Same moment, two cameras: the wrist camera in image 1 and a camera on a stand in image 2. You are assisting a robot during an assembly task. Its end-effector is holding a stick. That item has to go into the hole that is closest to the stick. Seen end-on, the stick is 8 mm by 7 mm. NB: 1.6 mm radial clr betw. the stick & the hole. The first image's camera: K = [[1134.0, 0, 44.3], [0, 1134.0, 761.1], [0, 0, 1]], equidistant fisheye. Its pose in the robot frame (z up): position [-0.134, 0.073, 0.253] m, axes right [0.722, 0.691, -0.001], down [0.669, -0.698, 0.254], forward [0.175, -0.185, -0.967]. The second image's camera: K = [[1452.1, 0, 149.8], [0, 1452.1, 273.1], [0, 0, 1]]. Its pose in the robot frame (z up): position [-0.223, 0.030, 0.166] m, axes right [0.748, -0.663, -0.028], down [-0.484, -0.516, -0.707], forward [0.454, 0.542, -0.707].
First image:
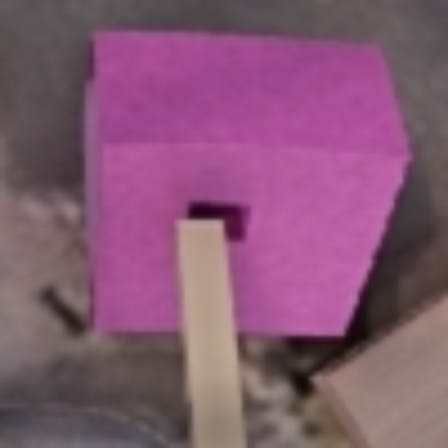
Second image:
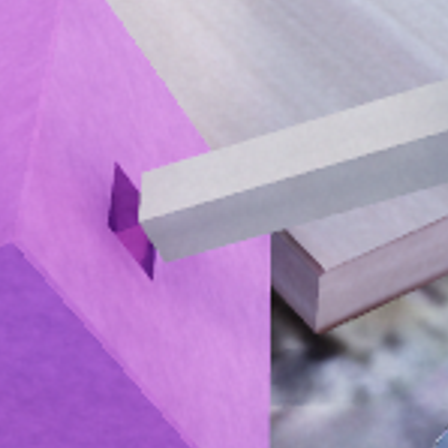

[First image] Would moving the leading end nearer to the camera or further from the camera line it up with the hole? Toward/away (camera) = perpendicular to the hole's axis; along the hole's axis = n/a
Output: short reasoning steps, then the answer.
The first image: leading end at (198, 230), hole at (217, 222)
The second image: leading end at (153, 217), hole at (134, 221)
Let g be the gap along the axis, d the offset away from the first image's camera, and s the offset to the right in the first image
s ≈ -3.7 mm
In the first image it looks 1.2 mm out along the axis: 0.76 g + 0.65 d + 0.01 s = 1.2
In the second image it looks 0.5 mm across the axis (down is positive): 0.67 d - 0.75 s = 0.5
Solving: g = 4.5 mm, d = -3.4 mm
So: further
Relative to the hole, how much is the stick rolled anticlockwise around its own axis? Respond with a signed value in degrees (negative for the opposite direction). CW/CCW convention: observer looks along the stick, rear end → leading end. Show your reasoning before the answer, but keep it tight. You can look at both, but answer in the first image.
Across its leading end, its midline runs from (175, 230) to (220, 230)
Matched to the hole, that would run from (175, 230) to (220, 231)
So it's rolled about 1° anticlockwise
So: 1
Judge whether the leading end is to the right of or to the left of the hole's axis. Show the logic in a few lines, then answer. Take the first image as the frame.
Leading end at (198, 230), hole at (217, 222)
Gap along the axis ≈ 4.5 mm
Pushed straight in, it lands at (195, 211)
Its miss has a component of 20.6 px to the left
Scale that way ≈ 5.62 px/mm
Offset = 20.6 / 5.62 = 3.7 mm
So: left
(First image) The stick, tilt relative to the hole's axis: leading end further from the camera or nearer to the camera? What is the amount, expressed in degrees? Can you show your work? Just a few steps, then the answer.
If it were straight, the stick would be seen about 50° from end-on
It's seen about 55° from end-on
Its rear end leans 55 - 50 = 5° further from the camera, so its leading end points nearer to the camera
So: 5° nearer
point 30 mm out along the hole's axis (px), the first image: (233, 356)
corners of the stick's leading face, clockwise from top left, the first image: (176, 219), (222, 219), (218, 241), (173, 241)
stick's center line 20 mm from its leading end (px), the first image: (207, 326)
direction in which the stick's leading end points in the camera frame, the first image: [-0.02, -0.99, 0.14]
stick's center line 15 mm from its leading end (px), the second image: (277, 181)
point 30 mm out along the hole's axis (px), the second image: (369, 130)
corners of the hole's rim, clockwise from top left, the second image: (115, 160), (158, 217), (152, 282), (107, 225)
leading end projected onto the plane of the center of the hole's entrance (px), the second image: (119, 230)
